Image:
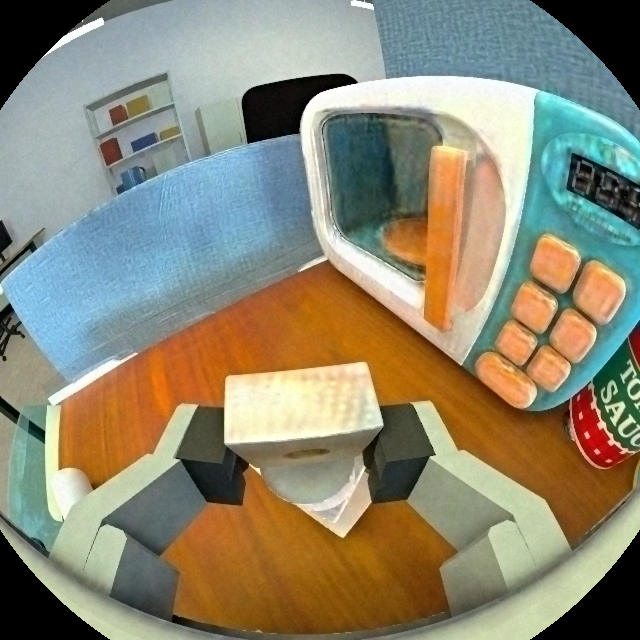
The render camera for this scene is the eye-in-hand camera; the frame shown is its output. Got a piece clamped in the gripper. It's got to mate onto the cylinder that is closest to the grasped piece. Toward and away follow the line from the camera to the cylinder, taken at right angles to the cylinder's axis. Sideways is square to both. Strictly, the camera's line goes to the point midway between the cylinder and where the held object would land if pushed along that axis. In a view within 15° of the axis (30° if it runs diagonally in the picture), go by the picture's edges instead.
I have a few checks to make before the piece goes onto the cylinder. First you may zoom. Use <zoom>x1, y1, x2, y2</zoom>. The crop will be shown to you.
<zoom>240, 370, 450, 580</zoom>
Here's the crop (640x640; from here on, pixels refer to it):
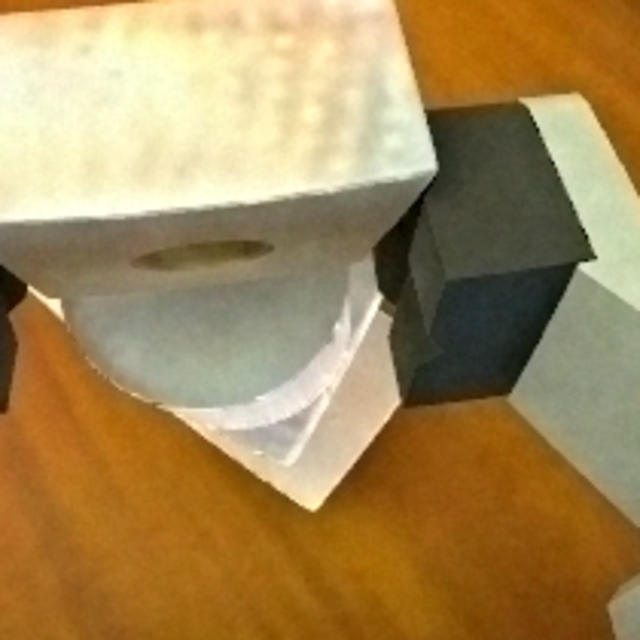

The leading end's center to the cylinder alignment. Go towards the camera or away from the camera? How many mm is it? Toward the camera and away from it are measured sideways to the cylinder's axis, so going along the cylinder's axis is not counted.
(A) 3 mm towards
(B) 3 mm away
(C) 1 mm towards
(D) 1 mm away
A

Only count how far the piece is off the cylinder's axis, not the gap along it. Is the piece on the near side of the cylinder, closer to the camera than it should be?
No

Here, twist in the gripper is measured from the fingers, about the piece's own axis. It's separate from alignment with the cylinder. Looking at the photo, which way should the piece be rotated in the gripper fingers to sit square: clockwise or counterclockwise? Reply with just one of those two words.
clockwise

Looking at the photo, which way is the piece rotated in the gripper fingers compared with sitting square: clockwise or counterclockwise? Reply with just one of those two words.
counterclockwise

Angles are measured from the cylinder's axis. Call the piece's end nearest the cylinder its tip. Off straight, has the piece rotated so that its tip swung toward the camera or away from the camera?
Away from the camera

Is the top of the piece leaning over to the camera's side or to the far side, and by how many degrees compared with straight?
To the camera's side, 8 degrees.

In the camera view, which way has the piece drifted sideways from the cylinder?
To the right

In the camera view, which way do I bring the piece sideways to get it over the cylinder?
To the left

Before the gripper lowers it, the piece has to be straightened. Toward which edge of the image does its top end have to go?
Left
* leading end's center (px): x=196, y=212
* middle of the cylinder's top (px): x=200, y=266
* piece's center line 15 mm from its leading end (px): x=190, y=165
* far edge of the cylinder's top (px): x=134, y=151
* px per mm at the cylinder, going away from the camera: 9.7
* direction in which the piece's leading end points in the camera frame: [-0.03, 0.65, 0.76]
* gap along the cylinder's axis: 5 mm
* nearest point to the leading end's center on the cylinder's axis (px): x=191, y=253
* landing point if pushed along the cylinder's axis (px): x=204, y=228
